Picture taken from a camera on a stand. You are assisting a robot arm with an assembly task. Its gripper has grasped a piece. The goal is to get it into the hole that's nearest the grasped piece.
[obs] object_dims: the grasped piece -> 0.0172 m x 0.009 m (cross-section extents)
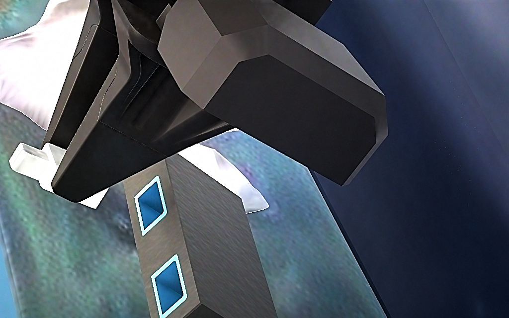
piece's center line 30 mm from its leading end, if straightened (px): [31, 141]
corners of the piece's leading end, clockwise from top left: [100, 162], [110, 188], [97, 209], [87, 183]
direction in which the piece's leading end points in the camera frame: [0.79, 0.35, 0.50]
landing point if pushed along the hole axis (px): [145, 217]
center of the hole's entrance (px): [150, 205]
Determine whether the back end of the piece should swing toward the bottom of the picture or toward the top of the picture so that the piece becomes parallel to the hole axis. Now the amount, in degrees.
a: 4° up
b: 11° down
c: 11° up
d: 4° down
c
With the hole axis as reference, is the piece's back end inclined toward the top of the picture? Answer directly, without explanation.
no
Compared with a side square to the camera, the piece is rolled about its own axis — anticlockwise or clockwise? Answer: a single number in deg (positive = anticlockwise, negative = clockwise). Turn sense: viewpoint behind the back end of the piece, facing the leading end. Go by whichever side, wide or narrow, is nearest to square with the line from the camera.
-24
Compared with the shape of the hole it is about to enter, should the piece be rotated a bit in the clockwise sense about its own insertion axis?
Yes
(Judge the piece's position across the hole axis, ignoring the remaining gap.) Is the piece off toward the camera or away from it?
toward
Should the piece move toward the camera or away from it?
away
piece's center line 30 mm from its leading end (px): [21, 155]
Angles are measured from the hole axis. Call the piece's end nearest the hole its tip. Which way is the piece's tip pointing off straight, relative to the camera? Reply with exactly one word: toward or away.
toward
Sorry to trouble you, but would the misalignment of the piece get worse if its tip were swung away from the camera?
No
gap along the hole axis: 22 mm
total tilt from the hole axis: 11°
